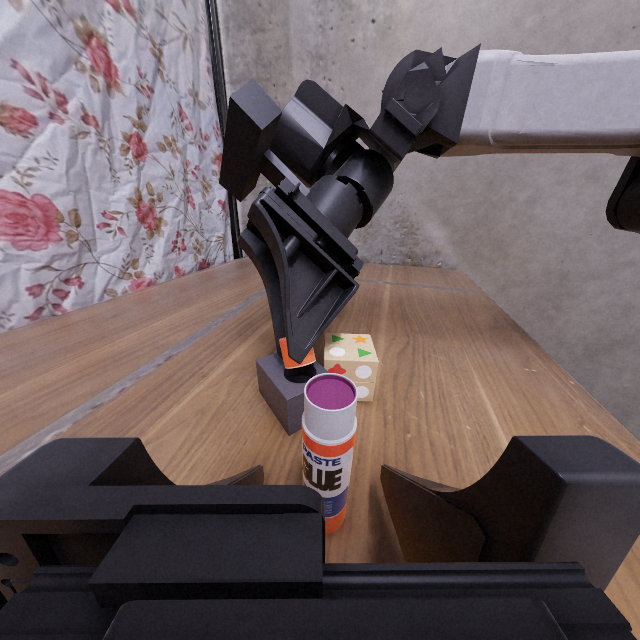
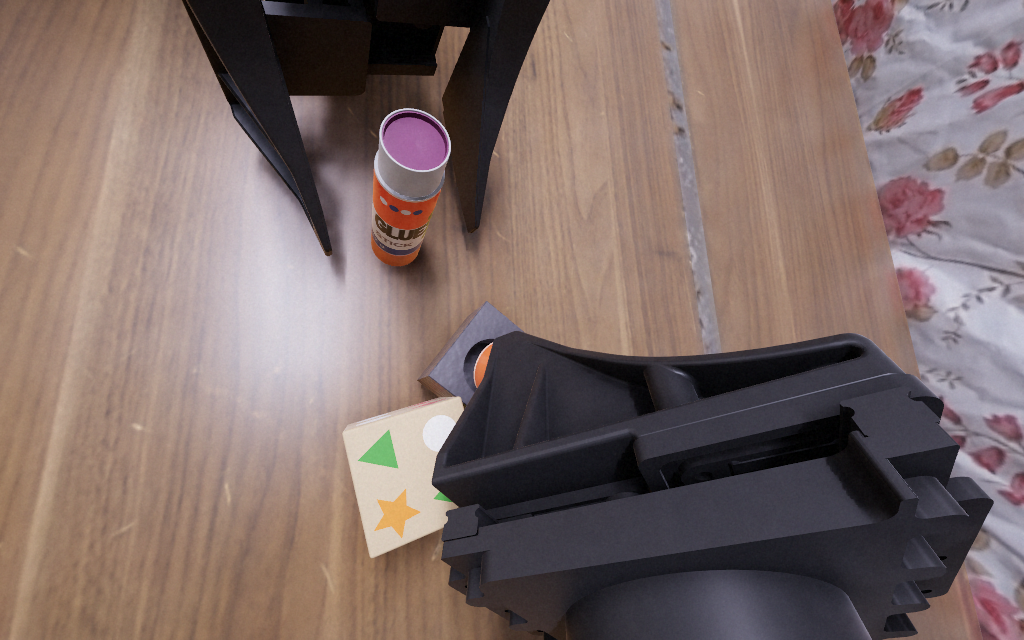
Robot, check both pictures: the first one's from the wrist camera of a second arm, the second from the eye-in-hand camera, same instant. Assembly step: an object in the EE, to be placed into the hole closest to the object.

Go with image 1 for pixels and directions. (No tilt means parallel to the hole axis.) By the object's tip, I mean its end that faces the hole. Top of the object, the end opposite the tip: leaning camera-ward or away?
Away

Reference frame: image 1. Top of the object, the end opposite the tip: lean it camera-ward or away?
Camera-ward

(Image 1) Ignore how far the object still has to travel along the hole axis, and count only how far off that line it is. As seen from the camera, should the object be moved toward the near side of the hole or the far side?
near

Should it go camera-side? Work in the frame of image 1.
Yes.

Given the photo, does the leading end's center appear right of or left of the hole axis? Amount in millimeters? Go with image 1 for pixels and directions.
0.4 mm right
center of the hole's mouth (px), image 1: [300, 372]
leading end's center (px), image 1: [300, 364]
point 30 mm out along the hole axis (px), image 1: [299, 343]
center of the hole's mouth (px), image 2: [492, 368]
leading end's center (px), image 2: [497, 368]
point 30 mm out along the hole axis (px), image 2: [514, 362]
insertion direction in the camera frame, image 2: [-0.35, 0.19, 0.92]
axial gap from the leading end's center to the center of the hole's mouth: 8.3 mm
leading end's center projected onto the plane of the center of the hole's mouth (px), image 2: [492, 370]
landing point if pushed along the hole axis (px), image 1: [300, 371]
